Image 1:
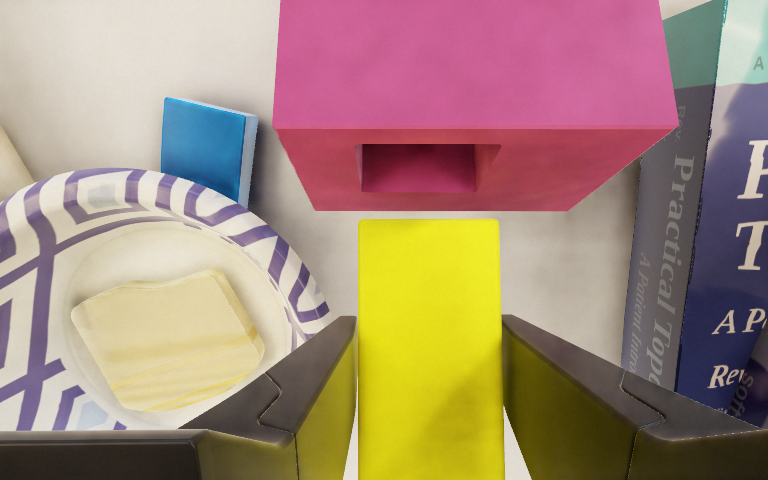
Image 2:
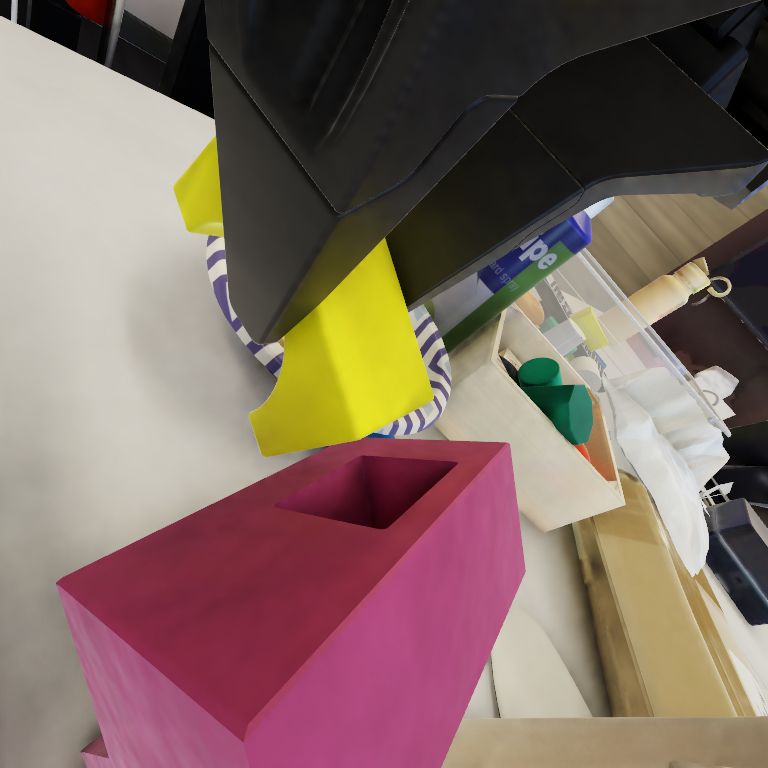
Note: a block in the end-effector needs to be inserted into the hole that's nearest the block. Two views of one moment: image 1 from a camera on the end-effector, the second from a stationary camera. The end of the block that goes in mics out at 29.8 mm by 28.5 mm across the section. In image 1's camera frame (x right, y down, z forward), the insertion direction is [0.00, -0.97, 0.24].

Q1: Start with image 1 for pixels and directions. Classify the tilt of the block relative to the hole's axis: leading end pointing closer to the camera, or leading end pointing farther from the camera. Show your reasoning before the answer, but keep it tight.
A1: If it were straight, the block would be seen about 74° from end-on
It's seen about 84° from end-on
Its rear end leans 84 - 74 = 10° farther from the camera, so its leading end points closer to the camera
=> closer
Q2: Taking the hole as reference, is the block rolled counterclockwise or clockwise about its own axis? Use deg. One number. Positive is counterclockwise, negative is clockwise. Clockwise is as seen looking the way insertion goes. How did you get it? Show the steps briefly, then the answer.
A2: Across its leading end, its midline runs from (362, 225) to (486, 224)
Matched to the hole, that would run from (362, 224) to (486, 224)
So it's rolled about 1° counterclockwise
=> +1
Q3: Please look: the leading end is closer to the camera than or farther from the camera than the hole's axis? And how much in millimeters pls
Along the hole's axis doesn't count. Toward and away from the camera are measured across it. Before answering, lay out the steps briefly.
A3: Image 1: leading end at (424, 224), hole at (422, 171)
Image 2: leading end at (352, 428), hole at (369, 483)
Let g be the gap along the axis, d the offset away from image 1's camera, and s the offset to the right in image 1
s ≈ 0.1 mm
In image 1 it looks 12.6 mm out along the axis: 0.93 g + 0.38 d = 12.6
In image 2 it looks -1.6 mm across the axis (right is positive): -0.81 d - 0.59 s = -1.6
Solving: g = 12.8 mm, d = 1.9 mm
=> farther, 1.9 mm
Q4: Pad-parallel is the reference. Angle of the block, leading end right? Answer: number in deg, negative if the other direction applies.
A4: 0
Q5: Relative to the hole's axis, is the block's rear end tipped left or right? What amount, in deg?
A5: left, 1°
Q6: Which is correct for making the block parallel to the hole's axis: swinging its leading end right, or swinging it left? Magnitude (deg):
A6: left, 1°
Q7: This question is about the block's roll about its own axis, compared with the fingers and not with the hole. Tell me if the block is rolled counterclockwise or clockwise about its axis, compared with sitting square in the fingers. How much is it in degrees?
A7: counterclockwise, 1°
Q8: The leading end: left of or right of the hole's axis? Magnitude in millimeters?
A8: right, 0.1 mm
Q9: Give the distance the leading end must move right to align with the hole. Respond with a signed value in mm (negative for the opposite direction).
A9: -0.1
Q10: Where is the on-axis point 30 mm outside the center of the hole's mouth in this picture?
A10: (425, 296)
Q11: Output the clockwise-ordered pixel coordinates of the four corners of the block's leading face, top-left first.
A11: (357, 218), (501, 217), (476, 230), (365, 230)
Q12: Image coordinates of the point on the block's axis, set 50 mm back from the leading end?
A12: (425, 440)
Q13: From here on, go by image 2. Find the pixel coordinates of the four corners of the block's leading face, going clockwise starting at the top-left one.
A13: (260, 459), (348, 420), (436, 399), (359, 441)
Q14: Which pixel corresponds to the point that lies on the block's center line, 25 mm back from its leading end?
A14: (318, 320)
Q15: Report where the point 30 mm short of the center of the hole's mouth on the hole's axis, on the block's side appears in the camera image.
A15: (346, 350)
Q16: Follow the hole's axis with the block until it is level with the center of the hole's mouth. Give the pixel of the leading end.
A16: (362, 482)
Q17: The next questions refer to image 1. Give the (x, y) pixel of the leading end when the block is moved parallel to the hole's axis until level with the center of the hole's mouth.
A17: (423, 174)
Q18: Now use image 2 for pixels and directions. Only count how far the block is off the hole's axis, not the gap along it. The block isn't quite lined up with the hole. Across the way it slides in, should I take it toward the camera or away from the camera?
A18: toward
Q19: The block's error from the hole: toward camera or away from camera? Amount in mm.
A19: Away from camera, 1.0 mm.
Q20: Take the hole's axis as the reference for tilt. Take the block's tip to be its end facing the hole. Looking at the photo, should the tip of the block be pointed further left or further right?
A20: It should be pointed further left.
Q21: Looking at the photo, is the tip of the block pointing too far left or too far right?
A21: It's pointing too far right.
